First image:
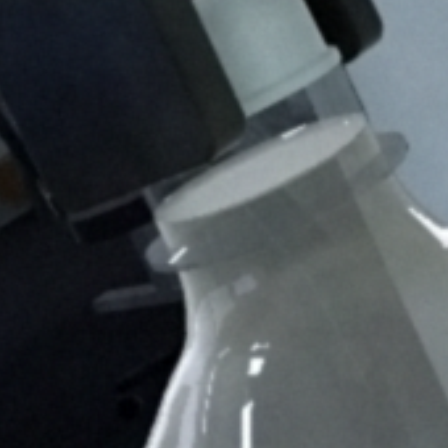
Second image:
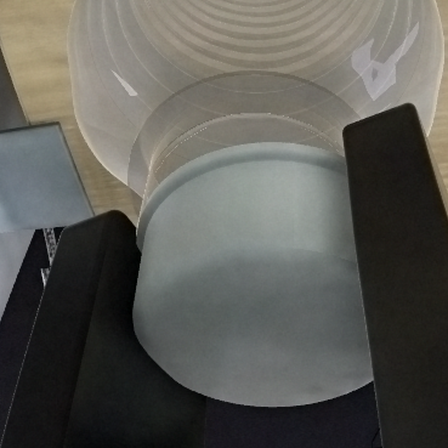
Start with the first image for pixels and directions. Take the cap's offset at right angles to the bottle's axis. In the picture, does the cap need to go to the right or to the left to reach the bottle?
It needs to go to the right.
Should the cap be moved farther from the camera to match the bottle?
Yes
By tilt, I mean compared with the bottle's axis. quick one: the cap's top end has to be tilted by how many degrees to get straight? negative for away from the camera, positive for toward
+4°
